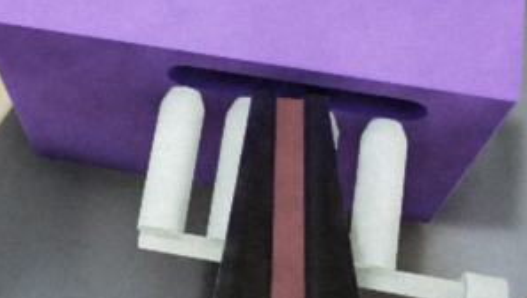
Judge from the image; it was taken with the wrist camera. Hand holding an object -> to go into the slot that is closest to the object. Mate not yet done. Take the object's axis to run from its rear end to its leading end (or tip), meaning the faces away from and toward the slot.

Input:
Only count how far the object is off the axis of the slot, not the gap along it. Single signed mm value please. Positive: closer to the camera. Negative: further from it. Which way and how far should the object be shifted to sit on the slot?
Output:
7

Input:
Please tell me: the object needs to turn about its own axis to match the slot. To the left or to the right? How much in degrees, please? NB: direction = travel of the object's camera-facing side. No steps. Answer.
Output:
Left, 1 degree

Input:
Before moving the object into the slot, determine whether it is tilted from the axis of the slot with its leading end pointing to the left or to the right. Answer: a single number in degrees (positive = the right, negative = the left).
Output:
0

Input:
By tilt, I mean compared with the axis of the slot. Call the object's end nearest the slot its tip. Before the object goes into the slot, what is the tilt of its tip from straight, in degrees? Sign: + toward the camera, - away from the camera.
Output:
+3°

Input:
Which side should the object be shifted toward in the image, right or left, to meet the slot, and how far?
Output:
Right, 2 mm

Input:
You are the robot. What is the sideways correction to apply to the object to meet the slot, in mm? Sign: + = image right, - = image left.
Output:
+2 mm

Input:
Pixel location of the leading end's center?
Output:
(284, 108)

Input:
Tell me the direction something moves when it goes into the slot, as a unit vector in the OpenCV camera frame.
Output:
[0.20, -0.89, 0.41]

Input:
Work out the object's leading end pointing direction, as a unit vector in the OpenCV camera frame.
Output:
[0.19, -0.91, 0.36]

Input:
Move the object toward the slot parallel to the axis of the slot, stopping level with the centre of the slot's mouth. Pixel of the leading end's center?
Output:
(284, 105)
